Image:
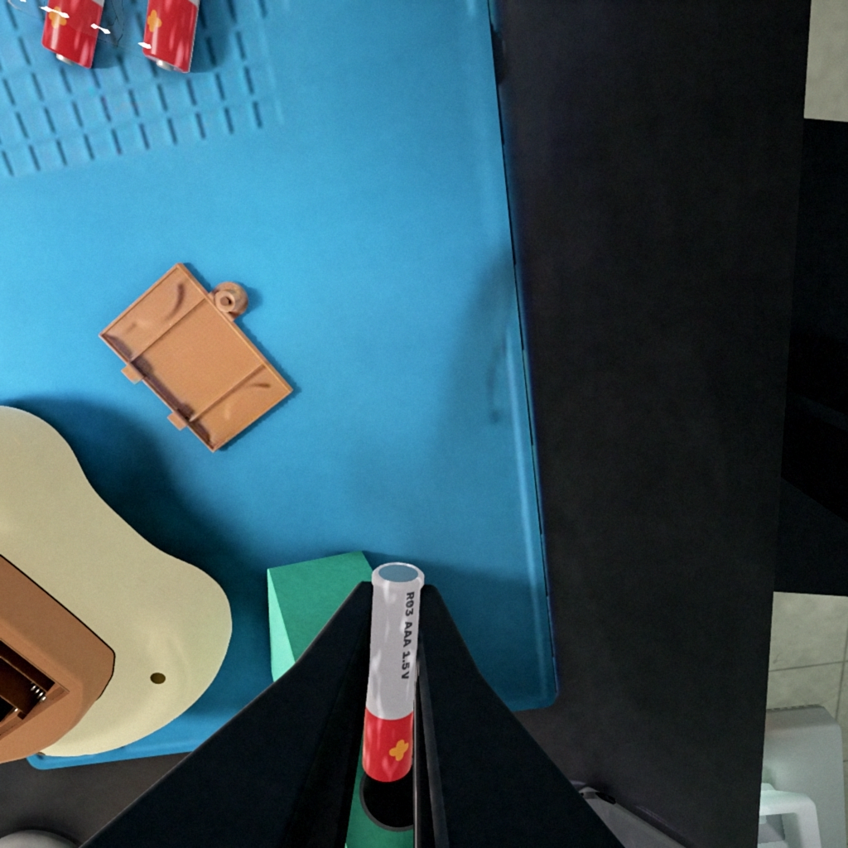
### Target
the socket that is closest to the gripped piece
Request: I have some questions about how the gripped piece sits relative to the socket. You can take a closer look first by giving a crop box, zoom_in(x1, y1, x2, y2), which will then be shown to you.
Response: zoom_in(220, 528, 540, 848)
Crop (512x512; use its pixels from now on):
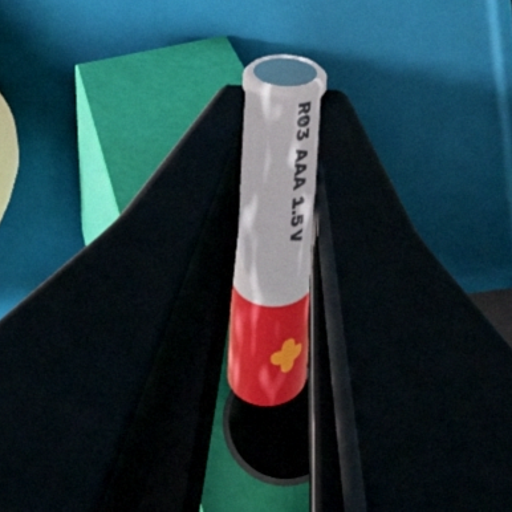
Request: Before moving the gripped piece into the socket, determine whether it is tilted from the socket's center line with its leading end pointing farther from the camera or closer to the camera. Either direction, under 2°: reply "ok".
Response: closer
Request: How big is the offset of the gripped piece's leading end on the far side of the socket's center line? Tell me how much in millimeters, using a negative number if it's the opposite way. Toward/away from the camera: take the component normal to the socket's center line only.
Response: 3
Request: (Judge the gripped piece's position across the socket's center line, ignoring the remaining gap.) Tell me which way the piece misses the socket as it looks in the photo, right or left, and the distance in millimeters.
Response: Left, 3 millimeters
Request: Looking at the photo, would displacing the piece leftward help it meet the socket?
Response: No
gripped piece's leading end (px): [266, 383]
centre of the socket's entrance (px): [285, 417]
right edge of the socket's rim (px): [342, 421]
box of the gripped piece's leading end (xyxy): [227, 353, 304, 416]
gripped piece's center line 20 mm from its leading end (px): [274, 246]
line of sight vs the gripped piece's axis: 47°
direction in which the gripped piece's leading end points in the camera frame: [-0.06, 0.99, 0.15]
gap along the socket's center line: 2 mm
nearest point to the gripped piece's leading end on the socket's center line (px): [286, 406]
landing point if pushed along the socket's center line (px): [265, 394]
